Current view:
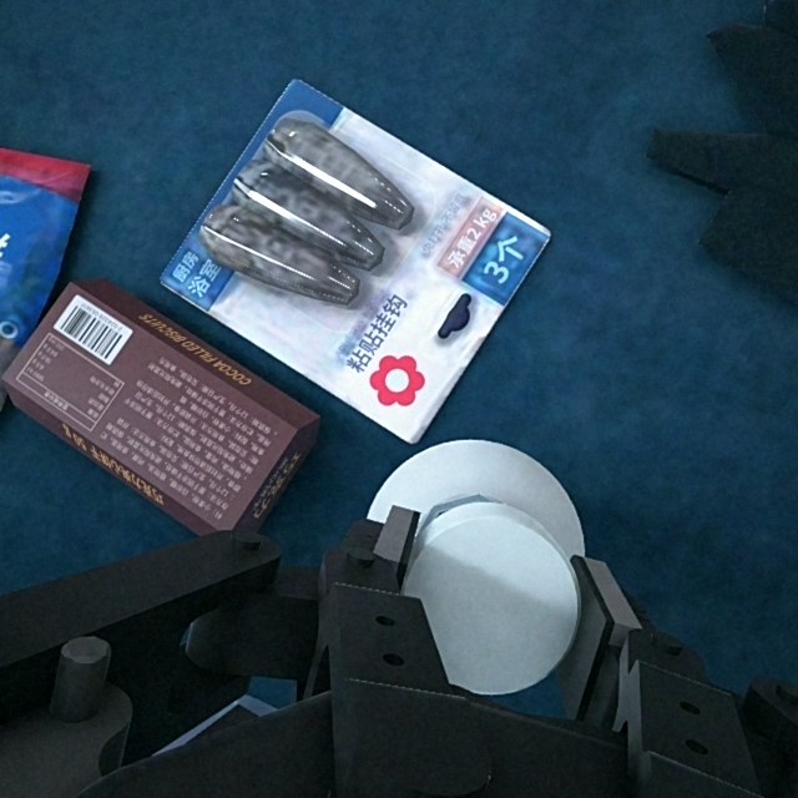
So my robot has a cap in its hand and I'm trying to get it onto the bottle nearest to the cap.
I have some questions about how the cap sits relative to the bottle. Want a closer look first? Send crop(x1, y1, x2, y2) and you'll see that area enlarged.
crop(350, 370, 650, 670)
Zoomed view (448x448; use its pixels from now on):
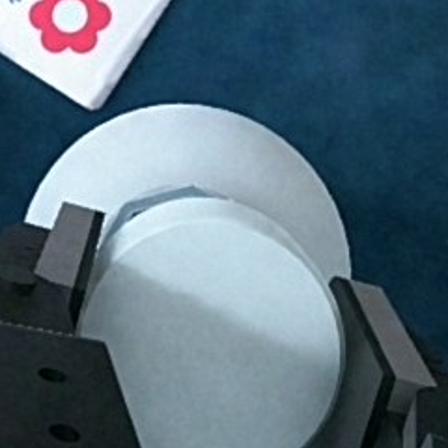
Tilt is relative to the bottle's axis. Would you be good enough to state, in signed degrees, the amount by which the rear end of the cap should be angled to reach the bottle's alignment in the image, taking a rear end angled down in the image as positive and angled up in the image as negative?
-9°
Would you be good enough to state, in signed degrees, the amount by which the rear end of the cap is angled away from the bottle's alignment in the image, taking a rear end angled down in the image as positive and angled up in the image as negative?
+9°
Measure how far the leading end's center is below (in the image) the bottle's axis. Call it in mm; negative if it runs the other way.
5.3
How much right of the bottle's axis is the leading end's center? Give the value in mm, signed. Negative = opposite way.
2.7
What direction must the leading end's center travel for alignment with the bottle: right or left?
left
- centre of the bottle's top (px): (182, 279)
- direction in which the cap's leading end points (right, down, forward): [0.07, 0.03, 1.00]
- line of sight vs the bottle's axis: 2°
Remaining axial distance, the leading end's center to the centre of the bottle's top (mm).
Can't tell exactly when looking along the axis: about 0 to 16 mm. A side view would settle it.
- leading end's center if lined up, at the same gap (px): (182, 282)
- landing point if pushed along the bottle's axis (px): (200, 313)
